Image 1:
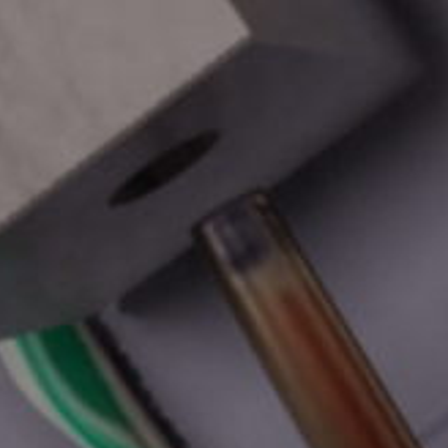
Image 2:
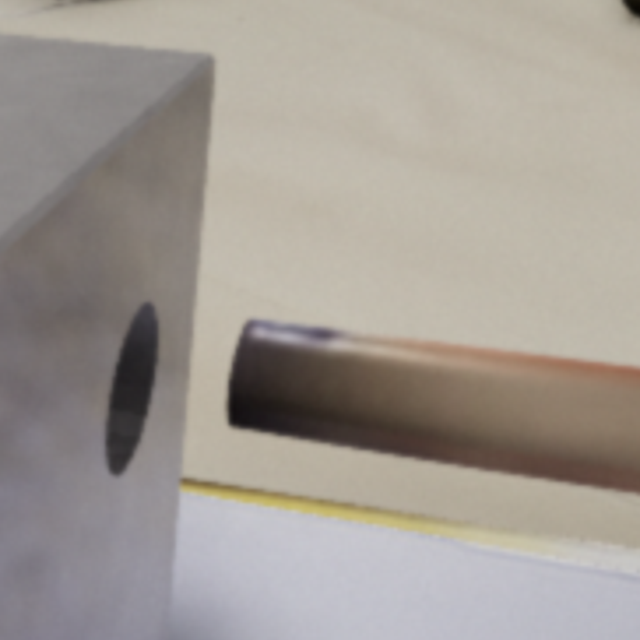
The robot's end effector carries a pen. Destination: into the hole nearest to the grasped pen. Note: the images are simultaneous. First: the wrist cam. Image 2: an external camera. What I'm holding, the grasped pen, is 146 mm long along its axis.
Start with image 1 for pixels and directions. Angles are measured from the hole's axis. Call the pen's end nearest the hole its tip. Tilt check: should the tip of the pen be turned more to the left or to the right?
left
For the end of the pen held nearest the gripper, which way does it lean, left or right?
left
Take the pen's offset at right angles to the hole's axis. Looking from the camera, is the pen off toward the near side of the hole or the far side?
Near side
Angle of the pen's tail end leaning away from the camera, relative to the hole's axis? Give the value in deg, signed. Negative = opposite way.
-1.1
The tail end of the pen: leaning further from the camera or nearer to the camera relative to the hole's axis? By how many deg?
1.1 degrees nearer
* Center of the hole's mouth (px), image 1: (164, 169)
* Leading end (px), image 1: (225, 210)
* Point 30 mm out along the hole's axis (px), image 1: (313, 404)
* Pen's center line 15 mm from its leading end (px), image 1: (297, 331)
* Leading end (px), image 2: (240, 372)
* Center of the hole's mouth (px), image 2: (133, 389)
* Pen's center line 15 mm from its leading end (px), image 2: (430, 399)
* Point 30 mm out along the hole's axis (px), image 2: (522, 455)
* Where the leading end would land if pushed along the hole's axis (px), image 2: (146, 357)
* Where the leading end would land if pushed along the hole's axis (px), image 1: (186, 149)
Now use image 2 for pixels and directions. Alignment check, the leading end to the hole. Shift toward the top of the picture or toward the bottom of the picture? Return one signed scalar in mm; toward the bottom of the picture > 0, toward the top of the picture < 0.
2.7
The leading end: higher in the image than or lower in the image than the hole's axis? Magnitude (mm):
2.7 mm higher
